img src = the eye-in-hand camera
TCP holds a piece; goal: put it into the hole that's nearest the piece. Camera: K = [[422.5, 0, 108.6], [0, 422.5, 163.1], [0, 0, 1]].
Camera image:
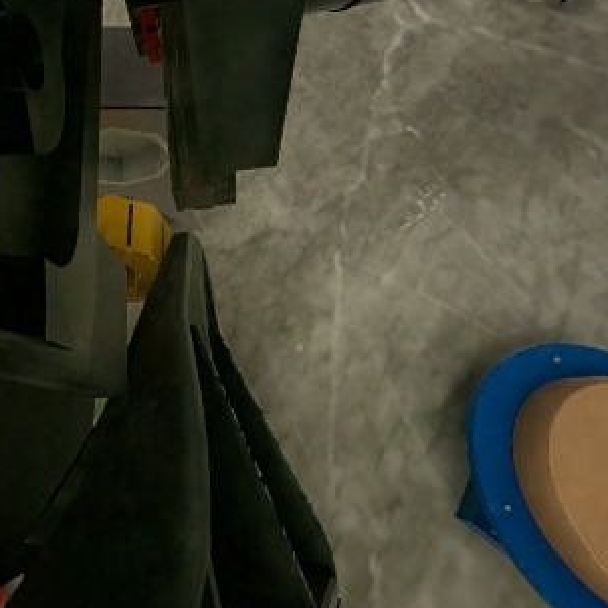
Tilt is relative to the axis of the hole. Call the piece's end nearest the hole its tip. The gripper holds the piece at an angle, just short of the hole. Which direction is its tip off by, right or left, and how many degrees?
Right, 5 degrees
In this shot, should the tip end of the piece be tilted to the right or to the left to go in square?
It should be tilted to the left.
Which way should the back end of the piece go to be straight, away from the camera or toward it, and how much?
Away from the camera, 15 degrees.
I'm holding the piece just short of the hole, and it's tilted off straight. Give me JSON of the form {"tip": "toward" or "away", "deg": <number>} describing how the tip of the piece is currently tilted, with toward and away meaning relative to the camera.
{"tip": "away", "deg": 15}
